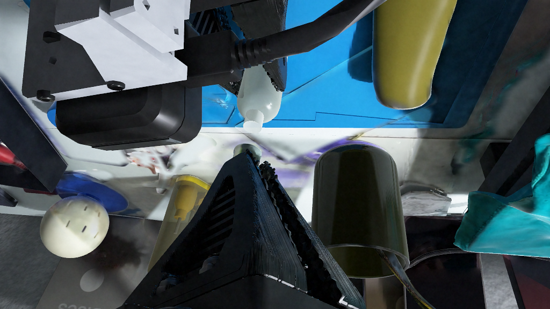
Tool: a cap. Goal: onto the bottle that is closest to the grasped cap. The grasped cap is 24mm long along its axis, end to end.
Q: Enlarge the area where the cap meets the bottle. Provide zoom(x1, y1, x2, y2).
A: zoom(200, 90, 300, 190)
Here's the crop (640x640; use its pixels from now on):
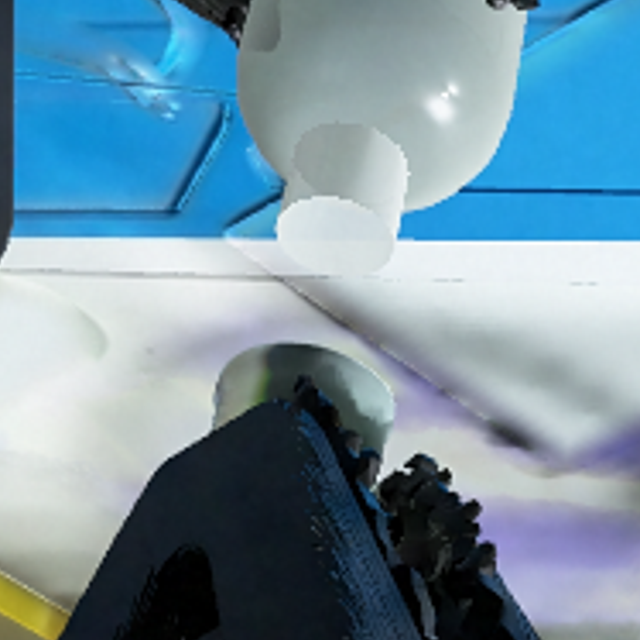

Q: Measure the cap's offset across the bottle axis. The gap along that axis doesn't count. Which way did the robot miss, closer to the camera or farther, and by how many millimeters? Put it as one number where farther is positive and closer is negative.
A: -5.4 mm

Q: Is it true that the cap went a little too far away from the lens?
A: No

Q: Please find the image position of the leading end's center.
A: (306, 398)

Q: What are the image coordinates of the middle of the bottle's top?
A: (335, 238)

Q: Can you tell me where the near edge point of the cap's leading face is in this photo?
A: (317, 344)

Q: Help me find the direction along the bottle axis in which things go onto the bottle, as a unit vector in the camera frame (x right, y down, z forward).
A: [0.12, -0.80, 0.59]

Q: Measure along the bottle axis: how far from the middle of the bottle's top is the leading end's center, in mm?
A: 21.9 mm

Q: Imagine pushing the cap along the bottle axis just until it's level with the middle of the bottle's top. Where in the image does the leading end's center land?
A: (347, 200)
